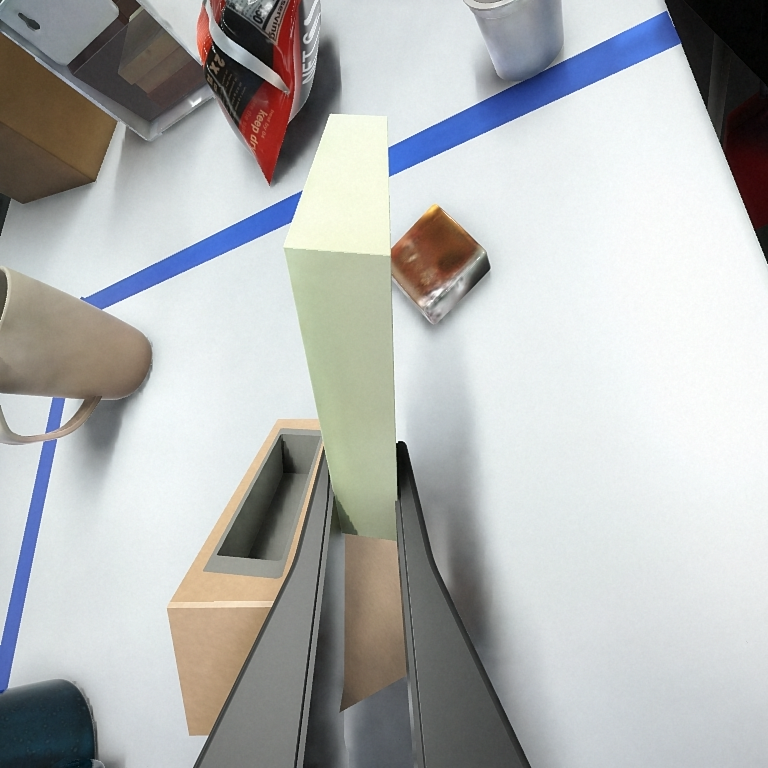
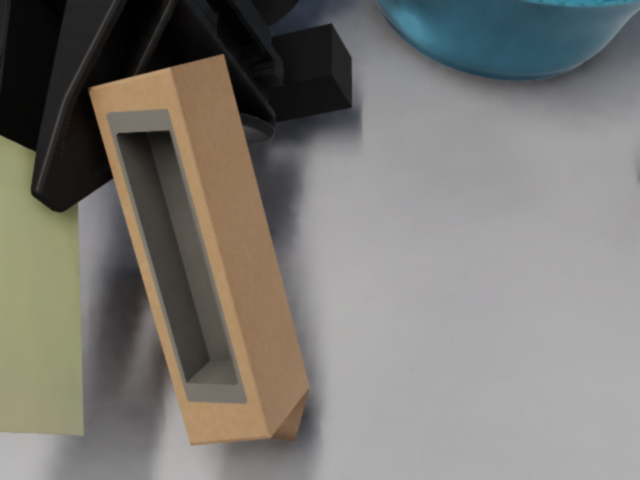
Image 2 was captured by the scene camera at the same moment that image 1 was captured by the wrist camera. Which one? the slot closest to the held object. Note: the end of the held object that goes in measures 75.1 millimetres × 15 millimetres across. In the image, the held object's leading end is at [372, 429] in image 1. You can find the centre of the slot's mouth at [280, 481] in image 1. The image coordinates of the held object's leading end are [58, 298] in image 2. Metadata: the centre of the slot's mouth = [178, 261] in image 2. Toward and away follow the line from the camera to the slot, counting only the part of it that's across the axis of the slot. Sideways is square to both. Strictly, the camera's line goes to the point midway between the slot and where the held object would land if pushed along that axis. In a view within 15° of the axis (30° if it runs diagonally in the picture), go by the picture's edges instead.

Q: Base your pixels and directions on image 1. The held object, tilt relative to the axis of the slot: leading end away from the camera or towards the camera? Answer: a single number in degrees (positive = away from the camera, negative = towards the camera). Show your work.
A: If it were straight, the held object would be seen about 67° from end-on
It's seen about 42° from end-on
Its back end leans 67 - 42 = 25° towards the camera, so its leading end points away from the camera
Final answer: 25
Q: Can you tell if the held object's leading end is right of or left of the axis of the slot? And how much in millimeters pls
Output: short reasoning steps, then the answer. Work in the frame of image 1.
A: Leading end at [372, 429], slot at [280, 481]
Gap along the axis ≈ 17.3 mm
Pushed straight in, it lands at [372, 479]
Its miss has a component of 92.1 px right
Scale that way ≈ 3.17 px/mm
Offset = 92.1 / 3.17 = 29.1 mm
Final answer: 29.1 mm right
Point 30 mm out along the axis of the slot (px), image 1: [273, 391]
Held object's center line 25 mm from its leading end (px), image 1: [371, 367]
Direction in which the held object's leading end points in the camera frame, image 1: [0.00, 0.74, 0.68]
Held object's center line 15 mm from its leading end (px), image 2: [23, 292]
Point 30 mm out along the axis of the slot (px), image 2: [127, 295]
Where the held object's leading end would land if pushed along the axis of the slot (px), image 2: [90, 279]
